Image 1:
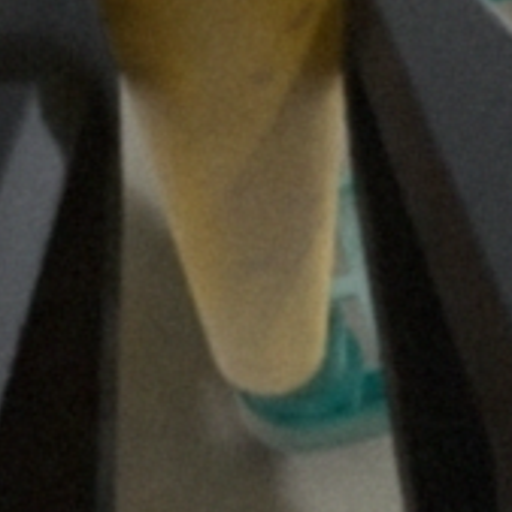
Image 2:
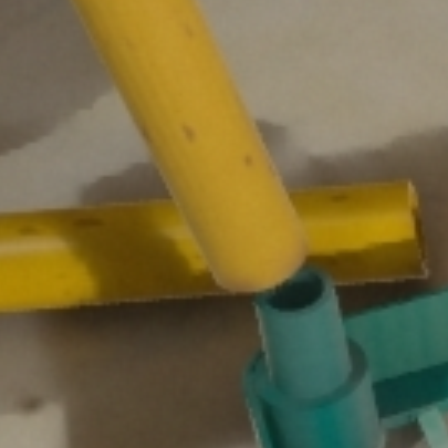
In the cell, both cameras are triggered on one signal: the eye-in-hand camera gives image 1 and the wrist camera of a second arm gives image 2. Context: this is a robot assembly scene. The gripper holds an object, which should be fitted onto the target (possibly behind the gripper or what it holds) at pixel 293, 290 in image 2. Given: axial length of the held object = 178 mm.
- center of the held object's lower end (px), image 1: [268, 342]
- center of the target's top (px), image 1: [300, 322]
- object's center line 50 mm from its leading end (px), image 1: [260, 280]
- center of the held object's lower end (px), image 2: [261, 257]
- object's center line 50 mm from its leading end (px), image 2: [165, 61]
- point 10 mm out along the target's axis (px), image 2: [285, 252]
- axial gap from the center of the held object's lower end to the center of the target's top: 4.8 mm
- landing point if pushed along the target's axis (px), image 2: [265, 276]
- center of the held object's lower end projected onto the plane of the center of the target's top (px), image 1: [269, 351]
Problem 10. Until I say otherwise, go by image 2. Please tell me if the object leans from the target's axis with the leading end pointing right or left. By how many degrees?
right, 10 degrees
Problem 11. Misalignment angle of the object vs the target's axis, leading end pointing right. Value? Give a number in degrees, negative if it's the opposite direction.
10
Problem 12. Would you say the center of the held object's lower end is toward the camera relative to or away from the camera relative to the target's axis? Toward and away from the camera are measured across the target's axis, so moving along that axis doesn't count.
away
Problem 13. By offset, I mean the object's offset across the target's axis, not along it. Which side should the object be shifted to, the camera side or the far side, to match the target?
The camera side, 6.3 mm.
